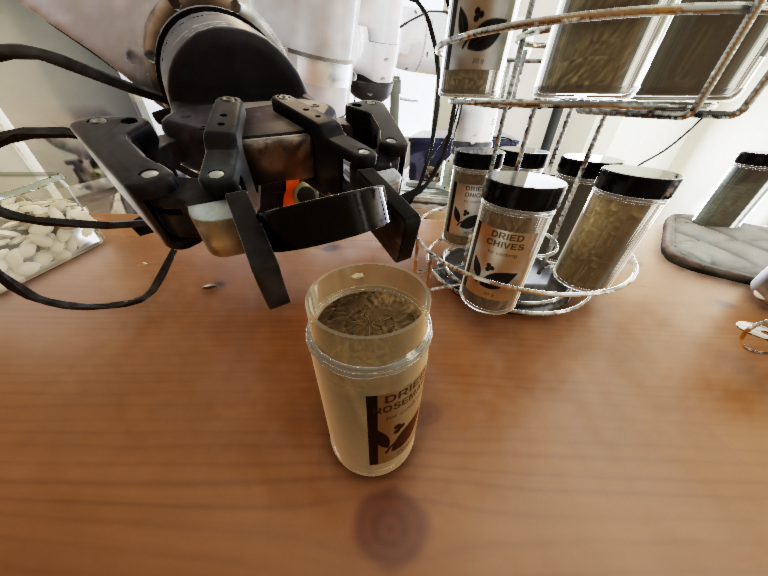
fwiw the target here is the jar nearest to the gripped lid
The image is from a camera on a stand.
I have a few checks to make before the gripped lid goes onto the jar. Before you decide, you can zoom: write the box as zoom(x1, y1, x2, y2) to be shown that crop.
zoom(180, 110, 510, 440)
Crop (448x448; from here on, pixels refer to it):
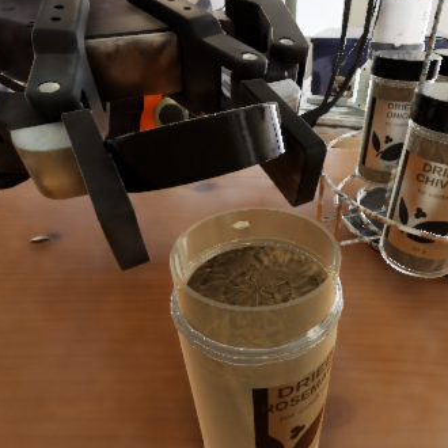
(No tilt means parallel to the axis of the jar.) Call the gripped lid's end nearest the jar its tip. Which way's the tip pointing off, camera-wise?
Toward the camera.
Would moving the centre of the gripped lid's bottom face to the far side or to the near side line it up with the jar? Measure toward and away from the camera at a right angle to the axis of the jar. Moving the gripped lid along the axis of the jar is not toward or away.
Near side
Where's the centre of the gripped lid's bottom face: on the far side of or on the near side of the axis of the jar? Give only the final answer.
Far side
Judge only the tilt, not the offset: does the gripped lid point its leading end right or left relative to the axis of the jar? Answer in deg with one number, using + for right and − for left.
10.6
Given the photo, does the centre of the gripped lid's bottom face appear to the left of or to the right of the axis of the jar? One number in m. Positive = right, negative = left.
-0.011
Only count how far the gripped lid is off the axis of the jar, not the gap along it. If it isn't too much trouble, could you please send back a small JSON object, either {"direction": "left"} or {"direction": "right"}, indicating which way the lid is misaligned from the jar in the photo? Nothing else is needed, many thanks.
{"direction": "left"}
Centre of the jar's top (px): (256, 248)
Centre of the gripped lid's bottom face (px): (205, 168)
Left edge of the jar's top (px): (168, 256)
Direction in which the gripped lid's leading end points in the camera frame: [0.21, 0.91, 0.35]
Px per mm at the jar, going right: 4.2
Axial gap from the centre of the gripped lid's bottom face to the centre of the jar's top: 0.011 m
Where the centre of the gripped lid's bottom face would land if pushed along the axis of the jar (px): (210, 204)
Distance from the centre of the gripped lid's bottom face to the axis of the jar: 0.026 m
